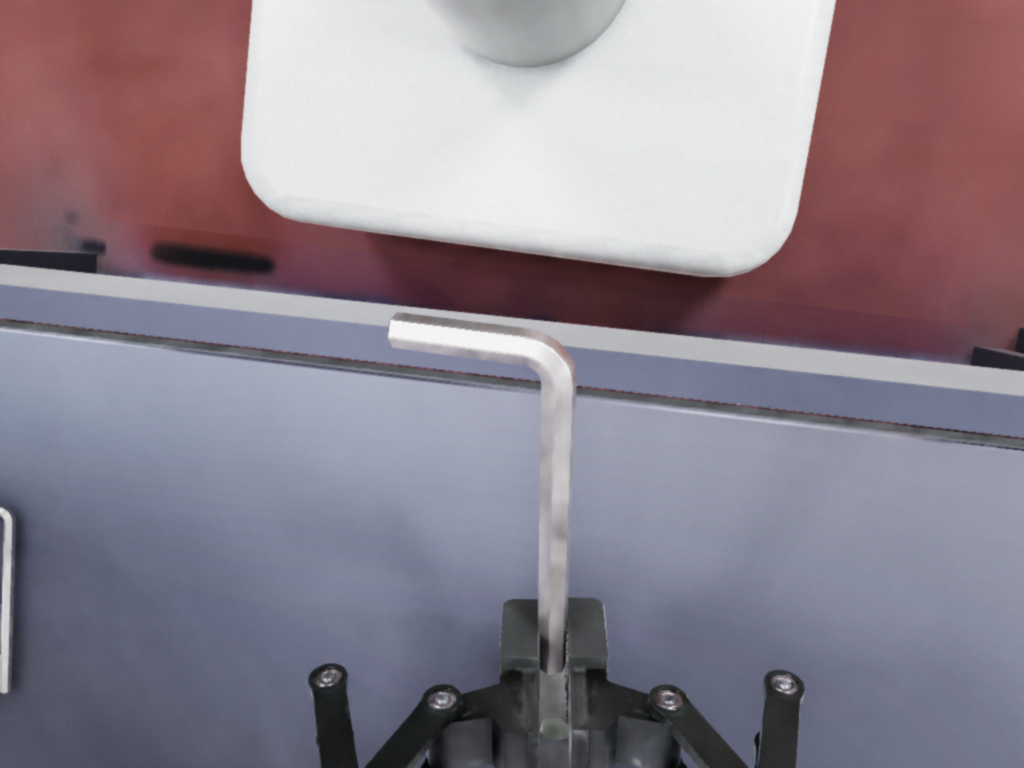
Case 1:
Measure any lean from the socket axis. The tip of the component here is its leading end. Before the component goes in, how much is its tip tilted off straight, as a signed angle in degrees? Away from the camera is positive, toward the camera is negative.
+12°
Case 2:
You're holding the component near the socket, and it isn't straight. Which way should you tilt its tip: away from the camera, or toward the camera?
toward
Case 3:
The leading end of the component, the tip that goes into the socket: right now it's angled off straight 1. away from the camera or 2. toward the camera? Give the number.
1
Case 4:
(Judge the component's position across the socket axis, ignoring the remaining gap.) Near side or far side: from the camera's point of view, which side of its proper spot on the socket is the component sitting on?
Near side
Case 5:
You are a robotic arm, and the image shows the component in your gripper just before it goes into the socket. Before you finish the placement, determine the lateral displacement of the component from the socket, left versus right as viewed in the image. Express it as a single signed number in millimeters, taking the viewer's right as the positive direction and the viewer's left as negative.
-2 mm
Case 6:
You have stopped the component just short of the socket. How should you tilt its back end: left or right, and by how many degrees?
Right, 3°
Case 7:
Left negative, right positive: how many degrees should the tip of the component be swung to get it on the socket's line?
-3°
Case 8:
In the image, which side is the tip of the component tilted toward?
Right
